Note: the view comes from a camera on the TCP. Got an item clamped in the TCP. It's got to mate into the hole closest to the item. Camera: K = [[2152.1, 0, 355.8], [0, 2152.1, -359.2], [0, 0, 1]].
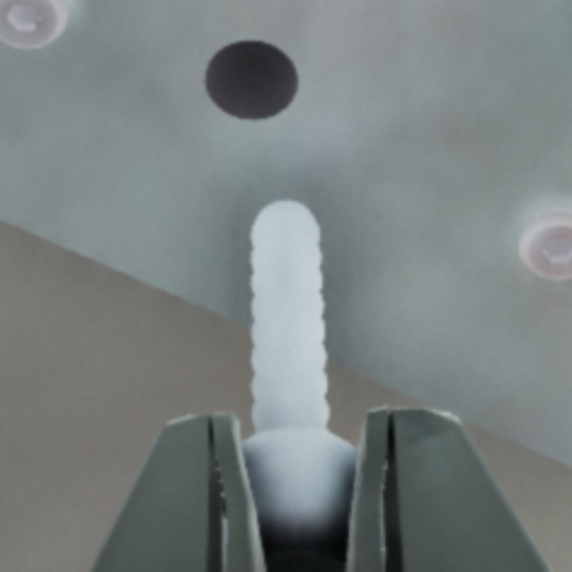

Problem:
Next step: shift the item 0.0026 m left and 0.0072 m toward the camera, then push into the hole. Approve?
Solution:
Not yet. Swing the item's tail end 4° left, pivoting on its leading end. Then make that move, and push it straight in.

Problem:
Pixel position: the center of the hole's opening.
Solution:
(251, 80)

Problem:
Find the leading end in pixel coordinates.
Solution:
(285, 224)

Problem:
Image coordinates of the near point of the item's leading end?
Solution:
(288, 195)

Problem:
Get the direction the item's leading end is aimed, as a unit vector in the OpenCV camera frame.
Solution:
[-0.05, -0.38, 0.92]

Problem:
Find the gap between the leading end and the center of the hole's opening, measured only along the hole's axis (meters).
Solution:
0.0024 m

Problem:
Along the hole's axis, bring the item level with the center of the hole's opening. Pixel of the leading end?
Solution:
(287, 196)
